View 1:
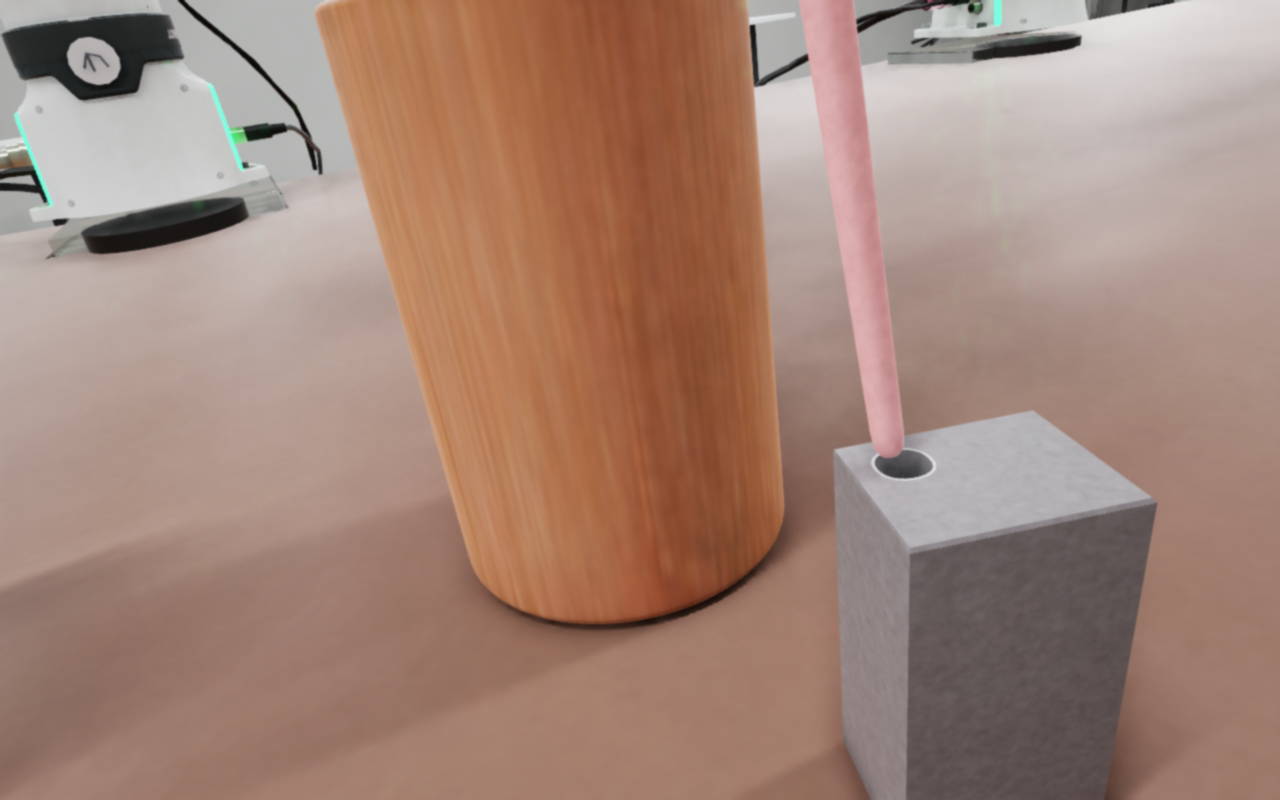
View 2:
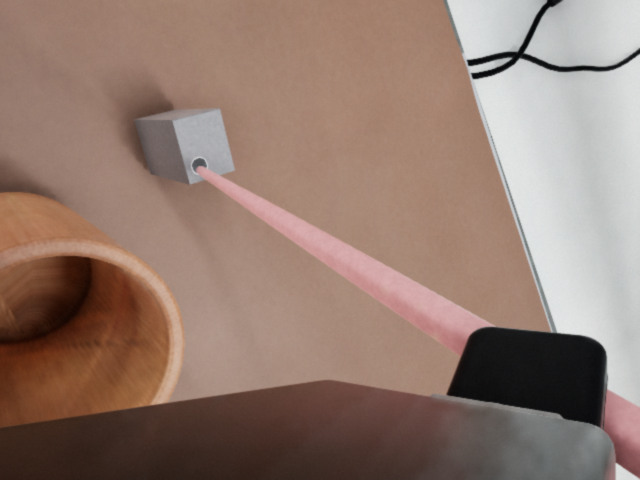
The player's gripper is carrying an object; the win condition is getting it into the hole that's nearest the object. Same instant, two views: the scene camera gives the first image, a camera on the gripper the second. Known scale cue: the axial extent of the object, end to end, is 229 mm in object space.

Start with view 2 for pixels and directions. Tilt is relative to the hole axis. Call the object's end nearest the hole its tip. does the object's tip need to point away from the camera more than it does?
no
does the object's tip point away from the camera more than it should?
yes
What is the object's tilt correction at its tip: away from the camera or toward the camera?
The tip needs 4° toward the camera.
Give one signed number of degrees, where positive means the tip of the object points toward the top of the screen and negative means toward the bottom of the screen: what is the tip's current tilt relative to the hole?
7
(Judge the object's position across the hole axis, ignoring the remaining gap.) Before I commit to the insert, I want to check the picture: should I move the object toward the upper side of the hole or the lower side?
Move it toward the upper side in the picture.
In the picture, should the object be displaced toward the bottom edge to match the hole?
No
